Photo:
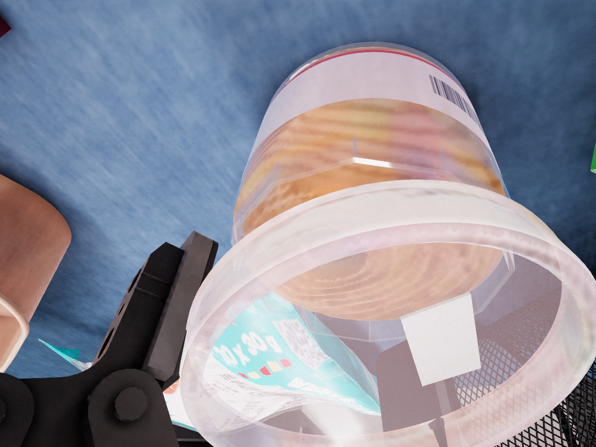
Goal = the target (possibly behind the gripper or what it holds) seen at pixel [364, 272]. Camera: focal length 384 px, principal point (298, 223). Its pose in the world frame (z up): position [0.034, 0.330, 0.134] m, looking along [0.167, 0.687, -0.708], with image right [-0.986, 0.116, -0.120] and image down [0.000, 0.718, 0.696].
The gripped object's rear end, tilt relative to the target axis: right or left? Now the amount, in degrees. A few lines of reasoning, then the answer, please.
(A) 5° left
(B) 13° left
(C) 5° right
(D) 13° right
Leading end at (377, 344)
10 mm back along its center line: (389, 384)
If it were straight, that would be at (378, 387)
The difference has a component of 10.6 px right
At about 4.89 px/mm, that's 10.6 / 4.89 = 2.2 mm
Its rear end leans asin(2.2 / 10) = 13° that way, so its leading end points left
Final answer: D
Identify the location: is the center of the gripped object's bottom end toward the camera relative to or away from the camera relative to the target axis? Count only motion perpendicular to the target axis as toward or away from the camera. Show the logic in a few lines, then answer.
Leading end at (377, 344), target at (364, 272)
Gap along the axis ≈ 24.5 mm
Pushed straight on, it lands at (374, 262)
Its miss has a component of 10.0 px toward the camera
Scale that way ≈ 2.29 px/mm
Offset = 10.0 / 2.29 = 4.4 mm
Final answer: toward
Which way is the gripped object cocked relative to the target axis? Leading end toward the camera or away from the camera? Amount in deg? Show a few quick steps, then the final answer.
Leading end at (377, 344)
10 mm back along its center line: (389, 384)
If it were straight, that would be at (378, 387)
The difference has a component of 2.9 px toward the camera
At about 2.04 px/mm, that's 2.9 / 2.04 = 1.4 mm
Its rear end leans asin(1.4 / 10) = 8° that way, so its leading end points away from the camera
Final answer: away, 8°
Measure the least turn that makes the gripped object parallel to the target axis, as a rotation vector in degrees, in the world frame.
[-8, 12, 0]
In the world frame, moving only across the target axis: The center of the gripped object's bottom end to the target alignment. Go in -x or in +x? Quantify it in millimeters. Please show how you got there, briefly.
Move right ≈ -3.0 mm, along [-1.00, -0.02, 0.00]
Move away from the camera ≈ 4.4 mm, along [-0.02, 1.00, 0.00]
x: -3.0 × -1.0 + 4.4 × -0.02 = 2.9 mm
Final answer: +x, 2.9 mm
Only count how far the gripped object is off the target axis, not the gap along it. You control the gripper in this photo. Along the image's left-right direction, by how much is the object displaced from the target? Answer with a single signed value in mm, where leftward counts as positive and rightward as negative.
-3.0 mm
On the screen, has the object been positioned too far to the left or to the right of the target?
It has been positioned too far to the right.
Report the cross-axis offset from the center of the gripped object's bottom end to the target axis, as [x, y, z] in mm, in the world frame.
[2.9, 4.4, 0.0]
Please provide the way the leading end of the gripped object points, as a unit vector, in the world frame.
[0.21, 0.14, -0.97]
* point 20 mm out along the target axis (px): (364, 335)
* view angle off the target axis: 51°
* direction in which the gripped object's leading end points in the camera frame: [-0.08, -0.57, 0.82]
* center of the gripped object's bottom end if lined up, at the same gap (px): (364, 353)
